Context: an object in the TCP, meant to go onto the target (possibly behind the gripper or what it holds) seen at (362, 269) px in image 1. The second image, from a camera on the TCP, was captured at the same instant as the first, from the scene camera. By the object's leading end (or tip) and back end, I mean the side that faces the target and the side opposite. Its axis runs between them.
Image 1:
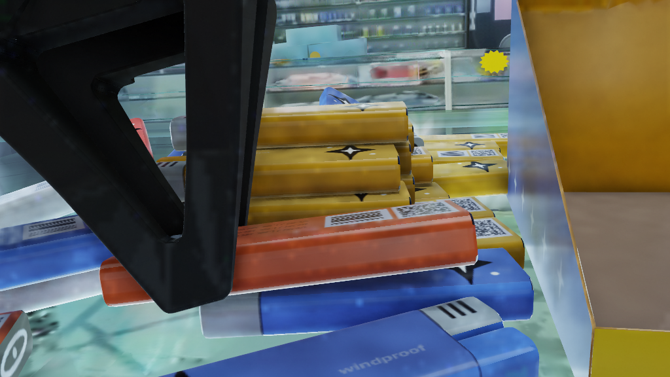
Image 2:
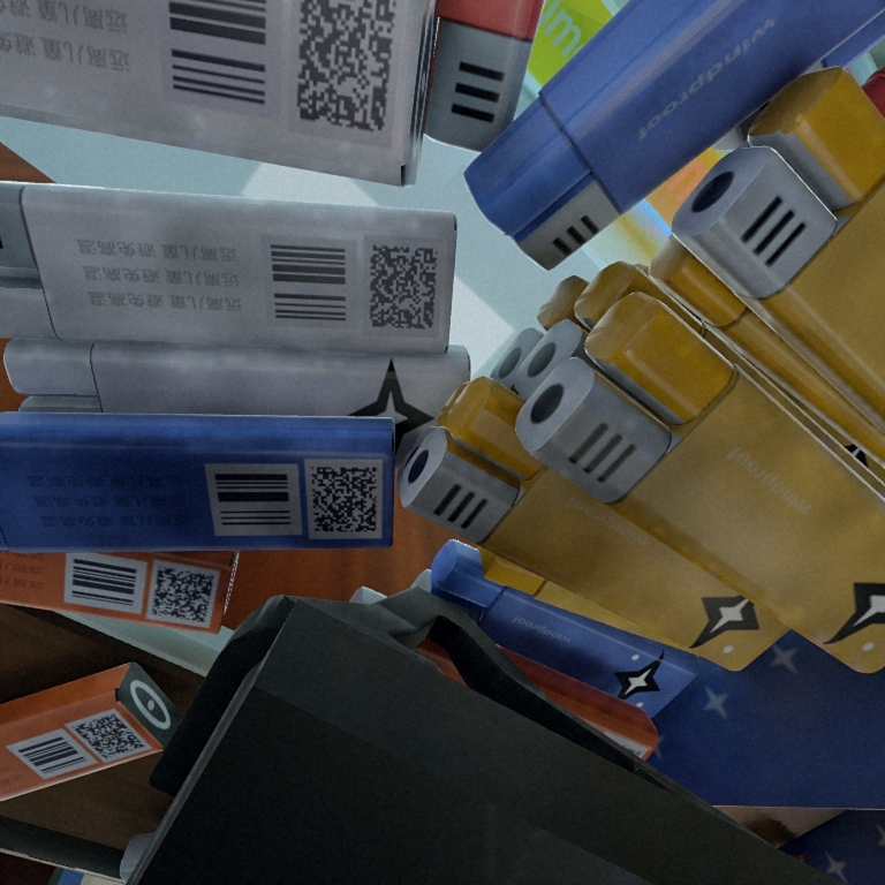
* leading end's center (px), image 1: [294, 275]
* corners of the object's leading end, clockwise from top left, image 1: [102, 314], [141, 283], [454, 243], [479, 267]
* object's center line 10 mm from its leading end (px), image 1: [288, 234]
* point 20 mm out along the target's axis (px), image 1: [359, 197]
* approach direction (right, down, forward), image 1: [0.06, 0.96, 0.26]
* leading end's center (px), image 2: [485, 683]
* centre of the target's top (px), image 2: [564, 652]
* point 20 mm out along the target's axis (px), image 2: [591, 724]
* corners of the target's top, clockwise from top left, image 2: [454, 562], [705, 671], [649, 723], [402, 631]
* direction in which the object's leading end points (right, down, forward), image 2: [-0.12, -0.29, 0.95]
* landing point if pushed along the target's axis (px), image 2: [481, 666]
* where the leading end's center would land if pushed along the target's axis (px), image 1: [295, 296]
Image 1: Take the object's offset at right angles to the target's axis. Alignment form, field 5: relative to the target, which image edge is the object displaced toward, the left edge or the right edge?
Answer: Left edge
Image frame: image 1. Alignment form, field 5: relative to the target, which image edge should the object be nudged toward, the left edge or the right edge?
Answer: Right edge
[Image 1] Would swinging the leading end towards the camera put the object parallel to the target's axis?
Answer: no
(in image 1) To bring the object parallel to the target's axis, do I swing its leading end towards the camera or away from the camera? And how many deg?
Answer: 9° away
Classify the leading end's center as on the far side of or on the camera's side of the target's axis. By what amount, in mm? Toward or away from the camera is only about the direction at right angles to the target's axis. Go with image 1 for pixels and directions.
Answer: 13 mm to the camera's side
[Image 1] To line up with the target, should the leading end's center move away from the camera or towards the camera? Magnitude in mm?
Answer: 13 mm away
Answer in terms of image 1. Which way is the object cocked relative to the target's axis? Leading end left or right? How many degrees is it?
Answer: 4° right
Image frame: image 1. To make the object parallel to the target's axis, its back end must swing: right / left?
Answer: right
